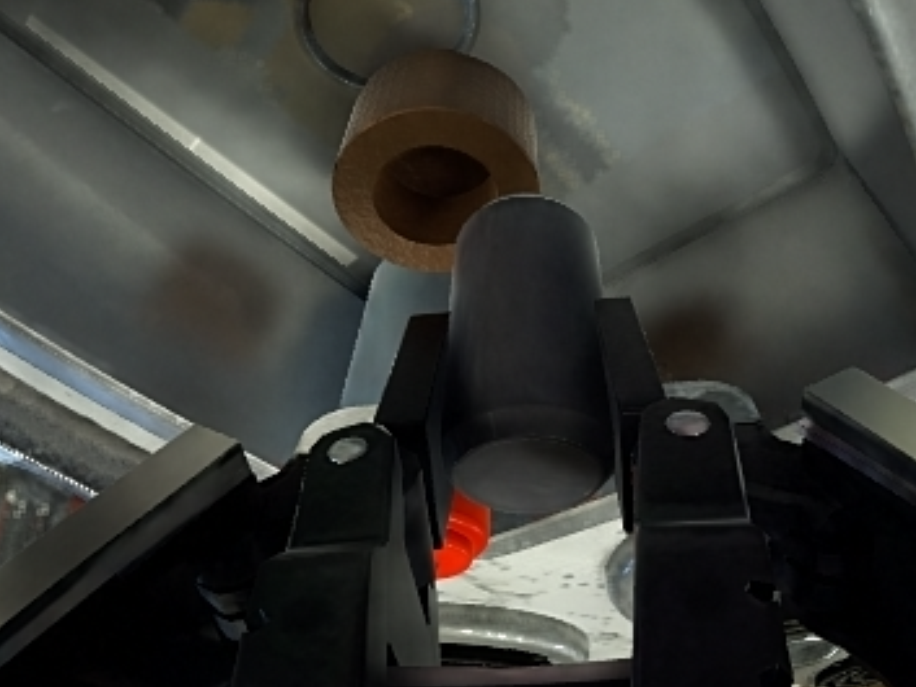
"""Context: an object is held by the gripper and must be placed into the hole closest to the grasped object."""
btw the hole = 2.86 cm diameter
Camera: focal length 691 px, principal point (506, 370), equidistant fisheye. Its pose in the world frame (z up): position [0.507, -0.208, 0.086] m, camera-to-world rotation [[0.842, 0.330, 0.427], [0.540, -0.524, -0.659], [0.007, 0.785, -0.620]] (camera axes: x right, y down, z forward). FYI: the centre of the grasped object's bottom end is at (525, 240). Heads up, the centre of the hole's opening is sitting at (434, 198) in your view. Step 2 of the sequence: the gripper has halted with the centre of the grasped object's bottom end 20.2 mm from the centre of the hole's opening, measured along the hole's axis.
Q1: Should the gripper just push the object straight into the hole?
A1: No. Shift the object 19.5 mm left and 5.6 mm away from the camera. Then slide it straight in.
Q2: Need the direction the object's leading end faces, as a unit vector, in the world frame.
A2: [0.03, -0.01, -1.00]
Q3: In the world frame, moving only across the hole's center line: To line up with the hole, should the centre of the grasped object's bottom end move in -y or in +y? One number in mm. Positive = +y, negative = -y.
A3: -14.5
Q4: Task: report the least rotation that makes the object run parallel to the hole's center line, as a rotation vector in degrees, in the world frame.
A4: [1, 2, 0]
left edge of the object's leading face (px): (463, 237)
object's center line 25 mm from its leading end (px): (527, 332)
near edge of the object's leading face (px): (531, 190)
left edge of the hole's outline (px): (372, 197)
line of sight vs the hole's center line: 38°
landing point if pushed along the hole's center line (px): (523, 181)
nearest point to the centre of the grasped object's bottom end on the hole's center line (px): (428, 258)
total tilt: 2°
